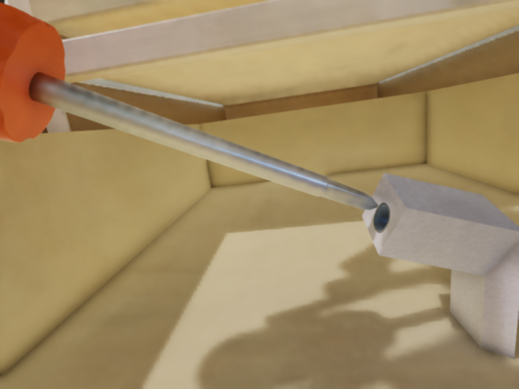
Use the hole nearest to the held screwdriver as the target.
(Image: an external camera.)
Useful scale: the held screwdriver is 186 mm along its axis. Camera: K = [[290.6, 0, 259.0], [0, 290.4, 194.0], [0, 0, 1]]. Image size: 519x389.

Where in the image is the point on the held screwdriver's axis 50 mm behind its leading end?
(236, 156)

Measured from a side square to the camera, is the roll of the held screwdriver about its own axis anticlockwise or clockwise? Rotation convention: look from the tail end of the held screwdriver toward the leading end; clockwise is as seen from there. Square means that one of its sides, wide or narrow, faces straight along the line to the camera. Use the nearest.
Clockwise

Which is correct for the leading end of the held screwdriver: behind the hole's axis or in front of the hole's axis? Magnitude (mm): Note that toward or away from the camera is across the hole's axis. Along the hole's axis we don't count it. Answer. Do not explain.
Behind, 2.0 mm

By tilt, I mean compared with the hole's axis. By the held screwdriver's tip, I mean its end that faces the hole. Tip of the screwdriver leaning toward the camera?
No

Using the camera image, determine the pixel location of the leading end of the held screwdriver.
(376, 205)

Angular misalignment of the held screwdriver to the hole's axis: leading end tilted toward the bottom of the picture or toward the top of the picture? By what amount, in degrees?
Down, 6°

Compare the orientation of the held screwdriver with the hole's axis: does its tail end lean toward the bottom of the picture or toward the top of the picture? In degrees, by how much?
Up, 6°

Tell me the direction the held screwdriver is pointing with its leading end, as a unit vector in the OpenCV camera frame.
[0.91, 0.29, 0.29]

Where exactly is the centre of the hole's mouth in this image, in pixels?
(381, 217)

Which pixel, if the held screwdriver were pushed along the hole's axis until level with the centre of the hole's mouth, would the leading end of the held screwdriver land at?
(380, 206)
